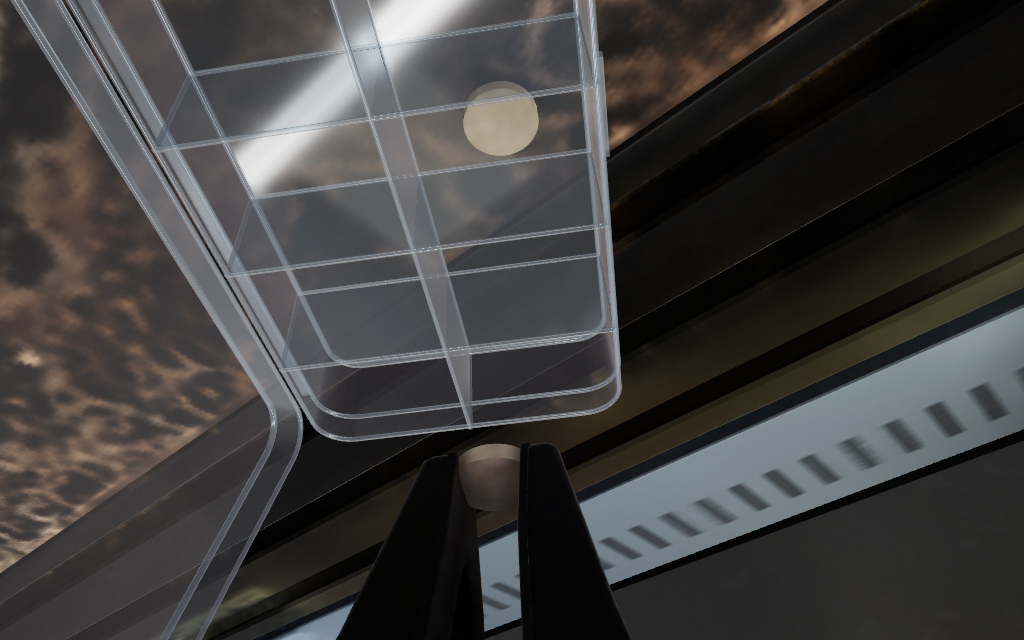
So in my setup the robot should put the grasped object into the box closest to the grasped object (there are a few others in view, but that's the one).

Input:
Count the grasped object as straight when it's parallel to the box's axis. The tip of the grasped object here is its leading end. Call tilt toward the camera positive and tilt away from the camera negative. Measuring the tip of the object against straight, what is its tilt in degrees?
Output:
-7°

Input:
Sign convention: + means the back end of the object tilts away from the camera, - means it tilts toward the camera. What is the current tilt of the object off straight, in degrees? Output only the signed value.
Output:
-7

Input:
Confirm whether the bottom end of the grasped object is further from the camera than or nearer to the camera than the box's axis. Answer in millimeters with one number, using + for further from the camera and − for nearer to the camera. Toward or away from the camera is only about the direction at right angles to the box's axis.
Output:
1.2

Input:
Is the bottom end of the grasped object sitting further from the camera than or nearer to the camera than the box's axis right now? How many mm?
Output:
Further, 1.2 mm

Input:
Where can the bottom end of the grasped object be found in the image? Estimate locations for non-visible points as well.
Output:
[495, 464]

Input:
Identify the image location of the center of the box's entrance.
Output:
[520, 292]

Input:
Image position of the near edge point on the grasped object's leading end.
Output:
[493, 436]

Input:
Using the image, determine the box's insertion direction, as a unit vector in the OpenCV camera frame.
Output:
[-0.04, -0.74, 0.67]

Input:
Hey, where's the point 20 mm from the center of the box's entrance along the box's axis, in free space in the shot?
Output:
[526, 387]

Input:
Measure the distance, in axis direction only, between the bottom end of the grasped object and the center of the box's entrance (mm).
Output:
32.4 mm

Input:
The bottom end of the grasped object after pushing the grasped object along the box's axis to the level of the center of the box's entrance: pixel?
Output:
[490, 299]
